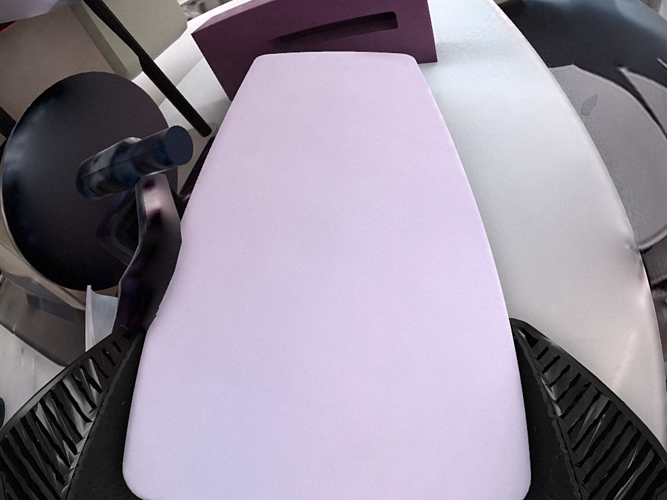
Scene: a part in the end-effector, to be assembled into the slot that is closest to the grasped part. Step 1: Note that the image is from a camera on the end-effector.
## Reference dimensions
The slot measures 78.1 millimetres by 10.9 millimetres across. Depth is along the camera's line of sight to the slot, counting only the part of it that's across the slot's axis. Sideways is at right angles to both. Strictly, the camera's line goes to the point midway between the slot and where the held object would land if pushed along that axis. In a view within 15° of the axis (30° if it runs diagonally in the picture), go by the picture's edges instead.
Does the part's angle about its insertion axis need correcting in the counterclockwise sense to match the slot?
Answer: Yes.
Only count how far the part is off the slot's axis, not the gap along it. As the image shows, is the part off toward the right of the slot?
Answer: Yes
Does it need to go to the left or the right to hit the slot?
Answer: left
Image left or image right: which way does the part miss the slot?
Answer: Image right
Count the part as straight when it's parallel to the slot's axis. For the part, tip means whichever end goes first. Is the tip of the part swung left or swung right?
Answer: It's swung left.
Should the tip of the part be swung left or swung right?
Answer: It should be swung right.
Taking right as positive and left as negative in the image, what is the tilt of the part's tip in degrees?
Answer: -7°
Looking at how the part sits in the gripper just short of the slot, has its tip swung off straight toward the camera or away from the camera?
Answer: Its tip has swung 7° away from the camera.
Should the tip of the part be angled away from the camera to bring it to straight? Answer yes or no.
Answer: no
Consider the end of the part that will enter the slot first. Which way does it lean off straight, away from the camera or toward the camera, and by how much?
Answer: Away from the camera, 7°
